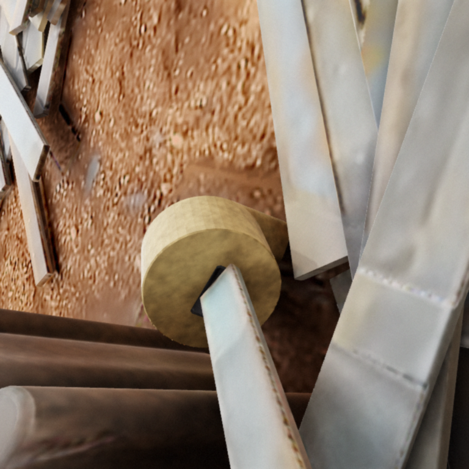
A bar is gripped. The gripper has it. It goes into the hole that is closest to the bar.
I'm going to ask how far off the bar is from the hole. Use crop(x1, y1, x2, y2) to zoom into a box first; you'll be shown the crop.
crop(120, 210, 340, 430)
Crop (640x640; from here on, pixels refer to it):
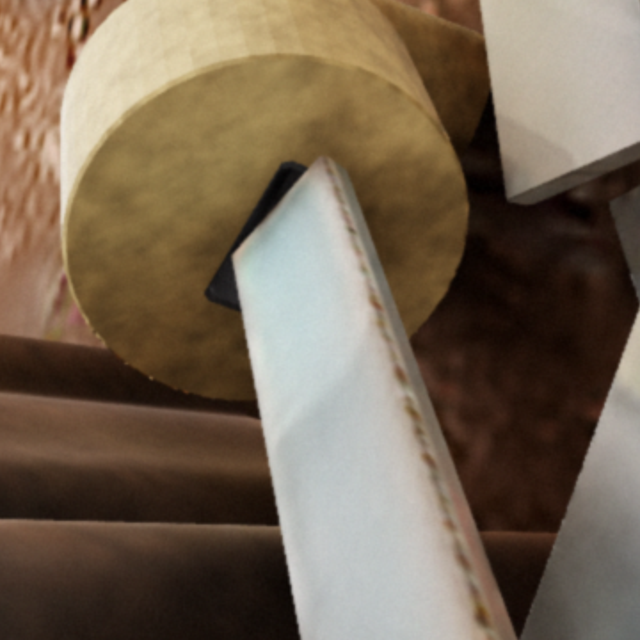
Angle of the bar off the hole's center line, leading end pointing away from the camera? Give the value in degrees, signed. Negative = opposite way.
5
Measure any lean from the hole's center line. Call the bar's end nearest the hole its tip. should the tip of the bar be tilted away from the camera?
no
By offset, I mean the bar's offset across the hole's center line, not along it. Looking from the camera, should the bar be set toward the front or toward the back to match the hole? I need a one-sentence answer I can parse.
It should be set toward the back.
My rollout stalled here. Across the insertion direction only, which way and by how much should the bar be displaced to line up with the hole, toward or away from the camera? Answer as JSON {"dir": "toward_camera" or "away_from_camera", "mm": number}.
{"dir": "away_from_camera", "mm": 5.8}
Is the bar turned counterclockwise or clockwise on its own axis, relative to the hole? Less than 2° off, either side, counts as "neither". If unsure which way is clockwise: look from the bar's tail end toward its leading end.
Clockwise
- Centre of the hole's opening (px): (269, 239)
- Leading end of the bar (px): (289, 216)
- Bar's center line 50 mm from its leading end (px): (347, 432)
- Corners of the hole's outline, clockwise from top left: (283, 164), (334, 185), (256, 311), (206, 293)
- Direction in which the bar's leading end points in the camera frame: [-0.15, -0.37, 0.92]
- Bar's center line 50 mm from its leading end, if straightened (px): (353, 465)
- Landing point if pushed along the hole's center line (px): (285, 199)
